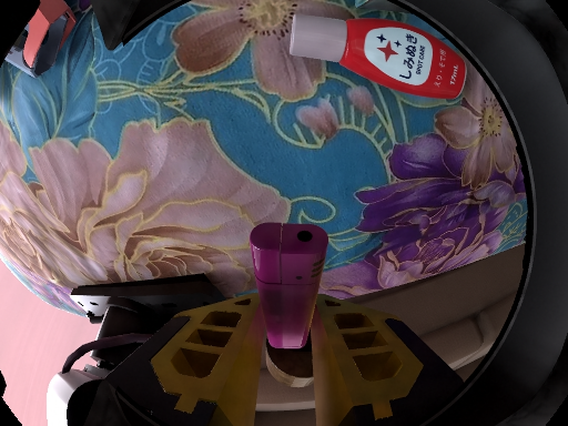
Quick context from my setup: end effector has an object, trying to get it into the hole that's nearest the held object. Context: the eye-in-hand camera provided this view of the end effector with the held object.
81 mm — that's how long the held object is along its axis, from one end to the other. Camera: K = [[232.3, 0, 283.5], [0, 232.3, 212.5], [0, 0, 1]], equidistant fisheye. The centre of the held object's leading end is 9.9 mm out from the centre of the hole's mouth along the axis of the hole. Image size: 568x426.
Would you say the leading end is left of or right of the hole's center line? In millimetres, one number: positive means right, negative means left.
-8.9
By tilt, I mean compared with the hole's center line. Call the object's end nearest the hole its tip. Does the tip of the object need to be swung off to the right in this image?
No.
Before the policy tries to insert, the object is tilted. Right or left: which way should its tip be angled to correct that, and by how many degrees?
Left, 3.0 degrees
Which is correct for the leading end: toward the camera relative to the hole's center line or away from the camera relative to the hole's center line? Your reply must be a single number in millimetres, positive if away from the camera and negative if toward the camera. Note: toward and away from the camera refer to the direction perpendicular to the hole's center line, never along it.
-4.7
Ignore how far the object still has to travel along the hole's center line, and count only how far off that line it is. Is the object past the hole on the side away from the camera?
No
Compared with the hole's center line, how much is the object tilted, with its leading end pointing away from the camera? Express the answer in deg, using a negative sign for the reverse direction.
3.3
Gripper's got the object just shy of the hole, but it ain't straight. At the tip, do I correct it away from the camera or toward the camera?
Toward
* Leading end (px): (287, 340)
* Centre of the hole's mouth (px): (303, 342)
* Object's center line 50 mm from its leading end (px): (287, 295)
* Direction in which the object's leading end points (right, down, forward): [0.01, 0.76, 0.65]
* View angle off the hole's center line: 21.1 degrees
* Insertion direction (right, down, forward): [-0.06, 0.78, 0.62]
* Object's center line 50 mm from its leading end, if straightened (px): (297, 291)
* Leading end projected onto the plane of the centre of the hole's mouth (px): (286, 345)
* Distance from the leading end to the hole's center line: 10.0 mm
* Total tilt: 4.4 degrees
